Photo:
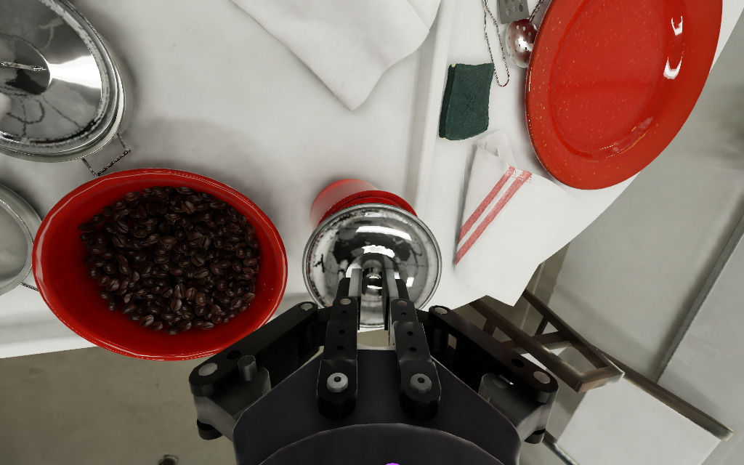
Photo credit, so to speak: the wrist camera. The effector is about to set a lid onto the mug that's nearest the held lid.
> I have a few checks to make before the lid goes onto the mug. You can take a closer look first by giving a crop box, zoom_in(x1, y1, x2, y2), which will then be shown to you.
zoom_in(230, 120, 490, 380)
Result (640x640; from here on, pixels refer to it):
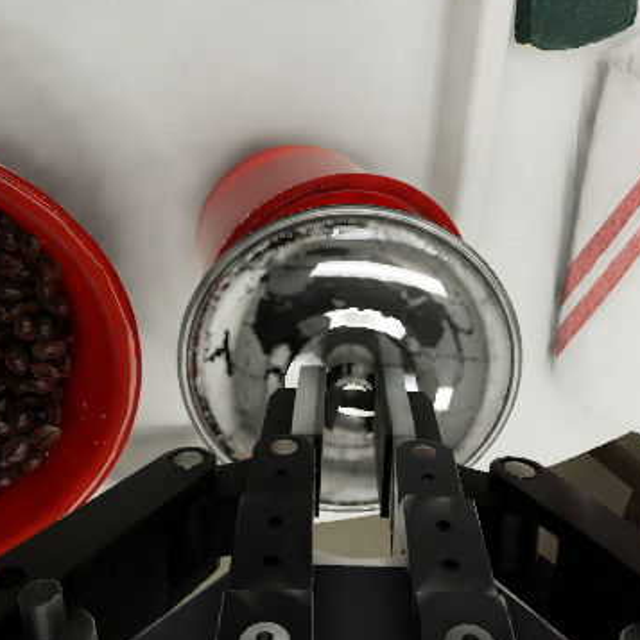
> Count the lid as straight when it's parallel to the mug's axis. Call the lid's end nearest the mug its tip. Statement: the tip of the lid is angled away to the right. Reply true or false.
true
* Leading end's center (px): (350, 367)
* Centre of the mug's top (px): (346, 316)
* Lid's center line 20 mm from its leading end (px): (351, 404)
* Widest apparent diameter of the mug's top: 280 px
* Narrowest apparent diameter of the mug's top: 243 px
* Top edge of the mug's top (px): (346, 179)
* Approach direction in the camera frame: [-0.29, -0.36, 0.89]
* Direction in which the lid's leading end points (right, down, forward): [-0.01, -0.35, 0.94]
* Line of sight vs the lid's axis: 28°
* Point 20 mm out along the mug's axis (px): (365, 343)
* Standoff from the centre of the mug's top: 0.0340 m
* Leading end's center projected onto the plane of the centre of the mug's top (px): (319, 318)
